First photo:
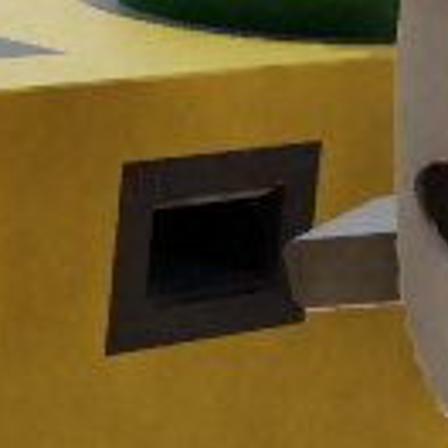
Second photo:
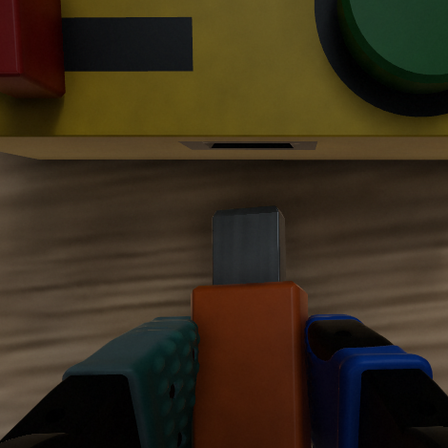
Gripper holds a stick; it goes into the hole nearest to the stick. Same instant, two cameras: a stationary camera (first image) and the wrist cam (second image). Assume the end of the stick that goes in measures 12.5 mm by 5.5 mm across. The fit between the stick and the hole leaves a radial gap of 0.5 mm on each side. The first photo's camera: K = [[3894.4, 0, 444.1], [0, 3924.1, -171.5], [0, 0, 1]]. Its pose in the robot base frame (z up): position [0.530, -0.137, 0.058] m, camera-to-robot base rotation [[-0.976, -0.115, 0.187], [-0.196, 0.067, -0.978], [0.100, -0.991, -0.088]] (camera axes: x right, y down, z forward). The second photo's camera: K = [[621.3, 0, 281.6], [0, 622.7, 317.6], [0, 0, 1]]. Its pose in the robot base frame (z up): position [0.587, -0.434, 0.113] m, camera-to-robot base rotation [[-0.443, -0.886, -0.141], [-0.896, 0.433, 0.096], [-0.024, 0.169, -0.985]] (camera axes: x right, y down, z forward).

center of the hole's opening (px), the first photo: (215, 245)
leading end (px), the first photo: (328, 254)
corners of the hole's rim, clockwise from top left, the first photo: (158, 205), (280, 189), (271, 284), (149, 303)
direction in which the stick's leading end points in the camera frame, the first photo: [-0.80, 0.13, 0.58]
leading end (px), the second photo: (248, 210)
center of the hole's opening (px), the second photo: (250, 145)
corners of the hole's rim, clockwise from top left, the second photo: (207, 143), (290, 143), (290, 147), (213, 147)
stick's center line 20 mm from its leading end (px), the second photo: (250, 319)
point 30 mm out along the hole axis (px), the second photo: (251, 308)
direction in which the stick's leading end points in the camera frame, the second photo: [-0.02, -1.00, 0.10]
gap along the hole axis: 11.6 mm
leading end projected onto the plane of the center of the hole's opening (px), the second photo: (248, 144)
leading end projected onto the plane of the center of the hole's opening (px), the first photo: (215, 225)
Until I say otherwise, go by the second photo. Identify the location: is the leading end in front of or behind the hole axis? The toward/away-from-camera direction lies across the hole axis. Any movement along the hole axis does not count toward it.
in front
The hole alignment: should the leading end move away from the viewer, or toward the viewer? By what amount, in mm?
1.6 mm away
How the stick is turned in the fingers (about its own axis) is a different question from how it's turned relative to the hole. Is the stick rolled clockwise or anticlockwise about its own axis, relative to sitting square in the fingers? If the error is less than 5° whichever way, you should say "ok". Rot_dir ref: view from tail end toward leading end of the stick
anticlockwise
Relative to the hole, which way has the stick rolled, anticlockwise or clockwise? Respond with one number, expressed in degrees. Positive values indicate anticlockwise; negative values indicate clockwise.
+11
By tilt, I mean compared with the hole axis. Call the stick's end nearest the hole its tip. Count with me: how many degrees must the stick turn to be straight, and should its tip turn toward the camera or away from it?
15 degrees, toward the camera.
